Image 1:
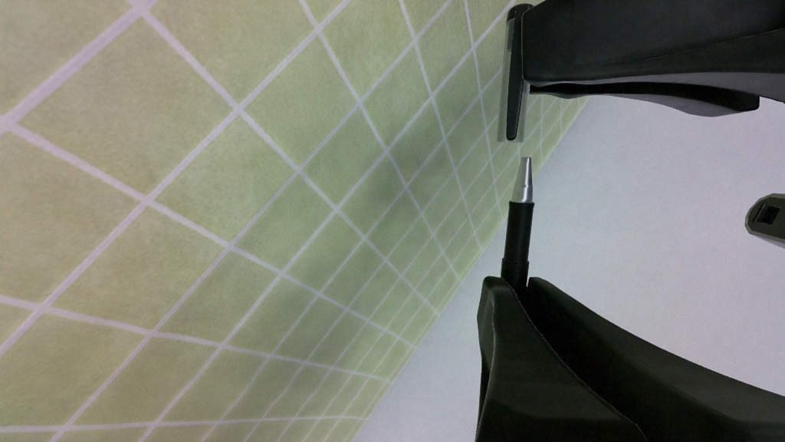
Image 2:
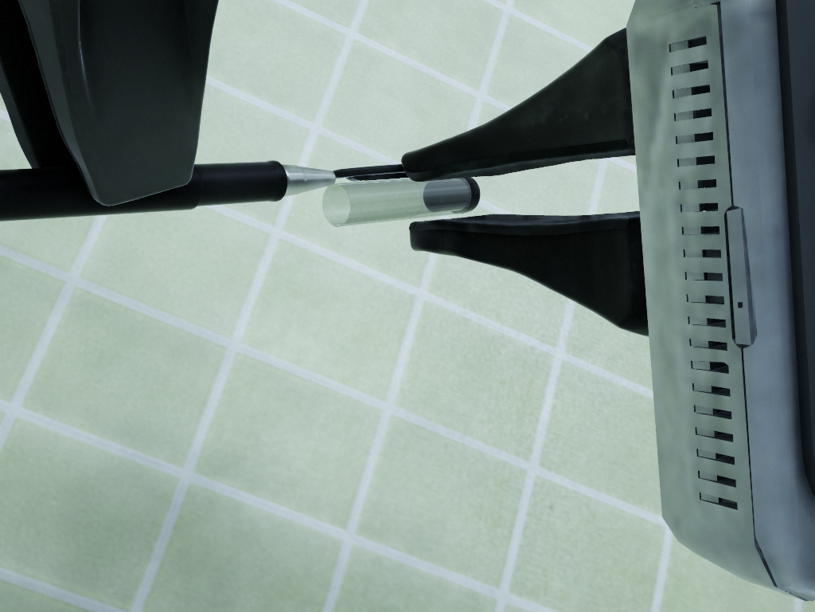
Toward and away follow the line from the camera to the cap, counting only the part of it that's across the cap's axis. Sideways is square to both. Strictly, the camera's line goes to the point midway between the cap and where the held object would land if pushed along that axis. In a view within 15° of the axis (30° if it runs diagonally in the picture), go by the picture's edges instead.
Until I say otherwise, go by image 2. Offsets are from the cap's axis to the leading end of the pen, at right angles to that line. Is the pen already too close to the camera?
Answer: Yes

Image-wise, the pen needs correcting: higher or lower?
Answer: Lower

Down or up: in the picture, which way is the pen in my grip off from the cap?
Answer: up
